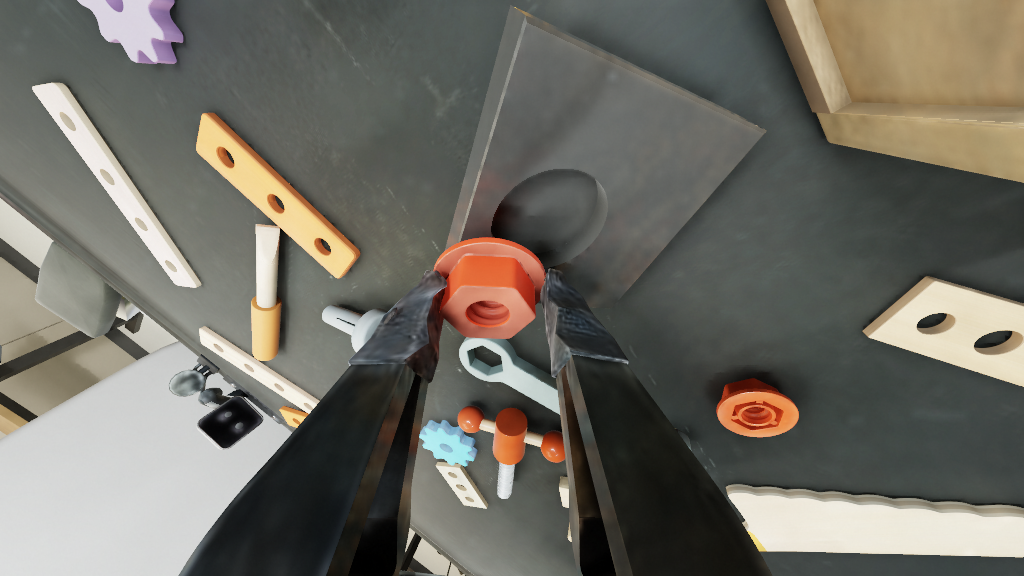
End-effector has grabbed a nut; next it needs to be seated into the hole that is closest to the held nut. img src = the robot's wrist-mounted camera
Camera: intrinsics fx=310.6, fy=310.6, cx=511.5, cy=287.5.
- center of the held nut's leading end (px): [490, 279]
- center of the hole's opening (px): [550, 225]
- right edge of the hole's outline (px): [607, 205]
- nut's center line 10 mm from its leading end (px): [488, 305]
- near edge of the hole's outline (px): [538, 173]
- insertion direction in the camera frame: [-0.21, -0.73, 0.65]
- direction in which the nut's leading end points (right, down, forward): [0.00, -0.75, 0.66]
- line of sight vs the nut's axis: 47°
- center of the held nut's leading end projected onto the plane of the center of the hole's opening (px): [485, 258]

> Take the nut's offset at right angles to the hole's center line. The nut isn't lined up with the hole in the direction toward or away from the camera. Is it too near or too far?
Too far

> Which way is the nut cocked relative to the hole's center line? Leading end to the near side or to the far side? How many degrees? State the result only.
far side, 3°

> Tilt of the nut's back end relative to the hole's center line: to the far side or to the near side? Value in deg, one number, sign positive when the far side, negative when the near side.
-3

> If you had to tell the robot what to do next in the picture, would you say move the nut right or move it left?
I'd say move it right.

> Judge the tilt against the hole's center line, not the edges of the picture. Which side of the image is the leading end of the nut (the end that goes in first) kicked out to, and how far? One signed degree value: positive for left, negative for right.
-12°

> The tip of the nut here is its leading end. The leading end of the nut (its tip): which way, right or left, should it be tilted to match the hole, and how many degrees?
Left, 12°
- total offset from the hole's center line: 23.5 mm
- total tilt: 12°
